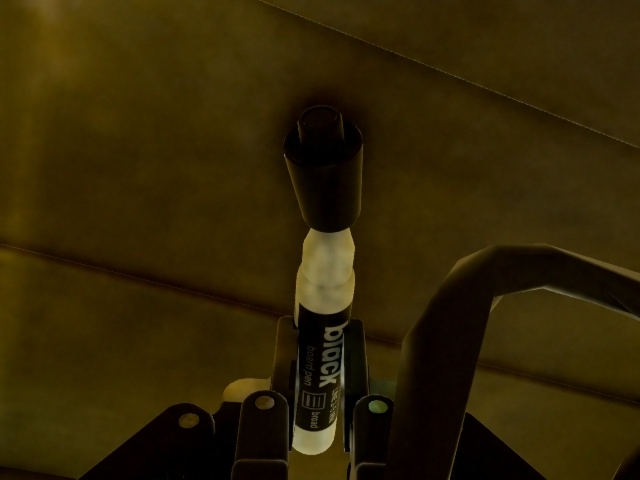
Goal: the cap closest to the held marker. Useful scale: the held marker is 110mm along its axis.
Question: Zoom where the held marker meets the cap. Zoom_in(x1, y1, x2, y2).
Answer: zoom_in(230, 170, 400, 340)
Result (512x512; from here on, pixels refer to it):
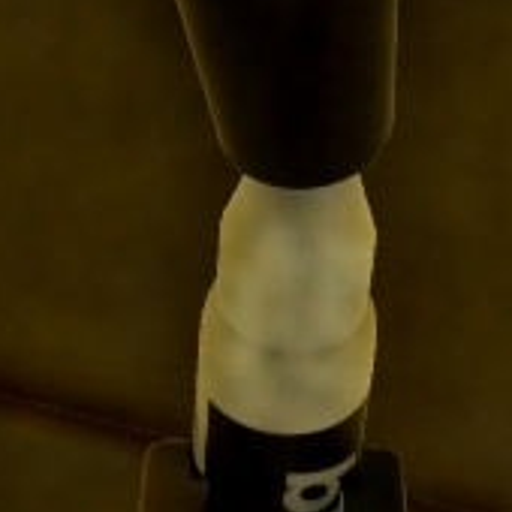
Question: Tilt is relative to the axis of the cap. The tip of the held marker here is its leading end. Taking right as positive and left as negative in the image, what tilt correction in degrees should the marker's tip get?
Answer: -9.9°
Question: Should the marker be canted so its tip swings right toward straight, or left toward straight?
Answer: Left
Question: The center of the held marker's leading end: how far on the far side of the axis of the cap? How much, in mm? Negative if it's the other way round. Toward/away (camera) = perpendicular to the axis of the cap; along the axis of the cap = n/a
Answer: 0
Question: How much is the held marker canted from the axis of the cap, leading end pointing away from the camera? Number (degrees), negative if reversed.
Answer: 4.4
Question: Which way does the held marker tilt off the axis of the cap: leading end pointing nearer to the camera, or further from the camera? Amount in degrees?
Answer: 4.4 degrees further
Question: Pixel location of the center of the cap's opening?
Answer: (305,126)
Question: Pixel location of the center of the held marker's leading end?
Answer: (306,148)
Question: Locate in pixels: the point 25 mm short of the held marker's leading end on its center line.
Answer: (287,343)
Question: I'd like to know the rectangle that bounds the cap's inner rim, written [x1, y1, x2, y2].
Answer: [222, 68, 389, 187]
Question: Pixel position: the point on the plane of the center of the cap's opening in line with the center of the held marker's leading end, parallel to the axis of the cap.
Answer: (303,129)
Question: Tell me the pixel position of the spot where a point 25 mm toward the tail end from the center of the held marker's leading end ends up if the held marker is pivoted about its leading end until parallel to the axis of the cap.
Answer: (329,325)
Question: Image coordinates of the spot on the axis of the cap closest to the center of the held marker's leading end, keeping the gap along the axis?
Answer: (308,144)
